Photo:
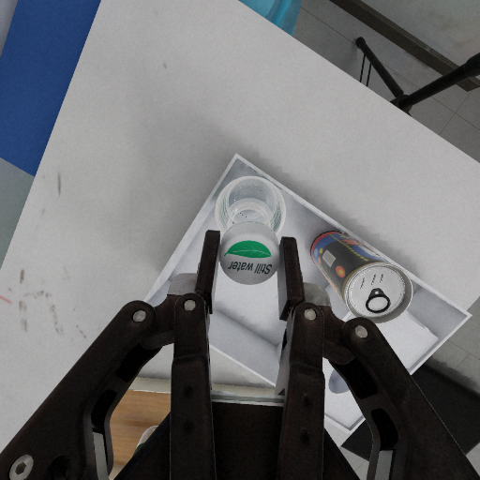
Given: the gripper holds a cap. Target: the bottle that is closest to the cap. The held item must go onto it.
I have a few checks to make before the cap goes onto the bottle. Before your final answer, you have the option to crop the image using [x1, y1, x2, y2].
[170, 200, 310, 340]
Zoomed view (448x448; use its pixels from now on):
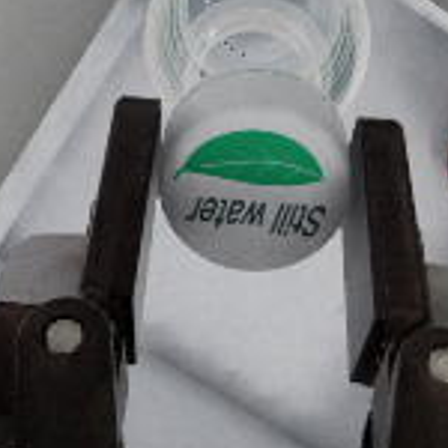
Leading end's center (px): (254, 149)
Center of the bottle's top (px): (251, 90)
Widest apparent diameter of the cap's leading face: 183 px
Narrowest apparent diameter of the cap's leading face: 164 px
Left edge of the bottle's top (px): (181, 89)
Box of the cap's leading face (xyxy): [163, 63, 346, 228]
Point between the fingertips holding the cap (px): (255, 143)
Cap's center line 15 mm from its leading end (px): (254, 190)
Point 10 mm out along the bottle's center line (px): (250, 101)
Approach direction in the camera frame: [0.05, -0.23, 0.97]
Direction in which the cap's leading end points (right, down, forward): [0.03, -0.42, 0.91]
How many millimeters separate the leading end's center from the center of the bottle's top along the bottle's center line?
Can't tell exactly when looking along the axis: probably 0 to 11 mm. A side view would settle it.
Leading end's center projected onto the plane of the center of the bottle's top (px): (254, 142)
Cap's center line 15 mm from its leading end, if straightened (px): (253, 173)
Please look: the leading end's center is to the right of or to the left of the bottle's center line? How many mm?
Right, 0.7 mm
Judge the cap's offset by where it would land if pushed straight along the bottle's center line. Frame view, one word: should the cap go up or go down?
up
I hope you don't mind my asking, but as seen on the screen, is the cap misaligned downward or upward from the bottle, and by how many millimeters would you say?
Downward, 9.6 mm
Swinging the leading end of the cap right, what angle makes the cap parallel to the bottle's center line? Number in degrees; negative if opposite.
+1
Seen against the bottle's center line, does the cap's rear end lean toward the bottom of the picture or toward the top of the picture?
Down
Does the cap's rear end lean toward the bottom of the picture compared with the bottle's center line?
Yes
